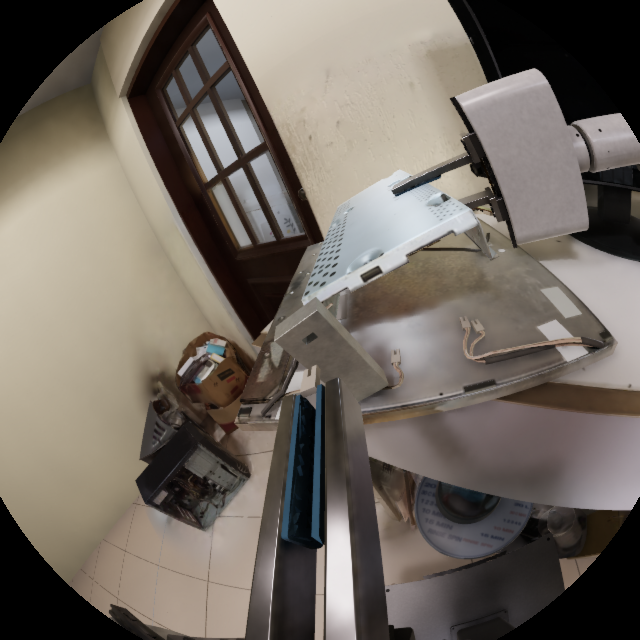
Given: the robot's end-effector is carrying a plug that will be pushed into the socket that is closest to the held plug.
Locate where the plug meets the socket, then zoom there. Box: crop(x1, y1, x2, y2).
crop(230, 280, 370, 420)
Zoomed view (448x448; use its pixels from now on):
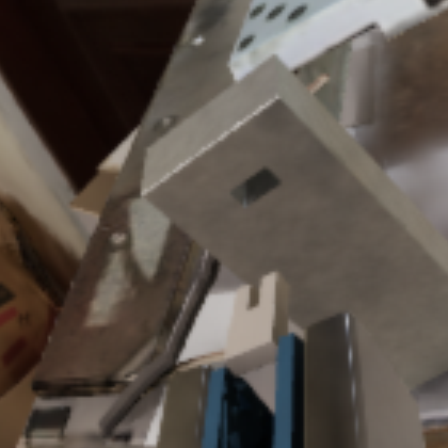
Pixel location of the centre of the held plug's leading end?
[262, 288]
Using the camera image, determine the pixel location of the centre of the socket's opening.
[255, 187]
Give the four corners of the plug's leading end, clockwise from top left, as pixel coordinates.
[235, 289], [277, 269], [290, 287], [249, 306]
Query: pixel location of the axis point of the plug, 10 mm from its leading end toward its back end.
[256, 341]
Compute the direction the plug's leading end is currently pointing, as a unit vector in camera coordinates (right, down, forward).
[0.05, -0.44, 0.90]
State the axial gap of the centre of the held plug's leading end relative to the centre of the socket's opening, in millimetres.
28.0
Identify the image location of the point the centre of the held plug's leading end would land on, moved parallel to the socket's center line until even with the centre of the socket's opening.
[255, 159]
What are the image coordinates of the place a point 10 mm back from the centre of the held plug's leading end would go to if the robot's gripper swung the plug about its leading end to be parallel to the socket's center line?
[266, 348]
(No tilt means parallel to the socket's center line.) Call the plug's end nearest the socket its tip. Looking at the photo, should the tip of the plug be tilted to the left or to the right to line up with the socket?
To the left.
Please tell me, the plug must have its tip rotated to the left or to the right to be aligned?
To the left.
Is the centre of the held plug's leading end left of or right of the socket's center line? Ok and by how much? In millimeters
0.3 mm right
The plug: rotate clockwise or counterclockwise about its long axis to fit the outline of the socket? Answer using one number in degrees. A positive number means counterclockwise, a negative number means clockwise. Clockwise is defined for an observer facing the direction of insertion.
6.9
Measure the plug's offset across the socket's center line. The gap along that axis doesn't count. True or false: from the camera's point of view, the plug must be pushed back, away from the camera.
True
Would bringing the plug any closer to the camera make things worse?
Yes
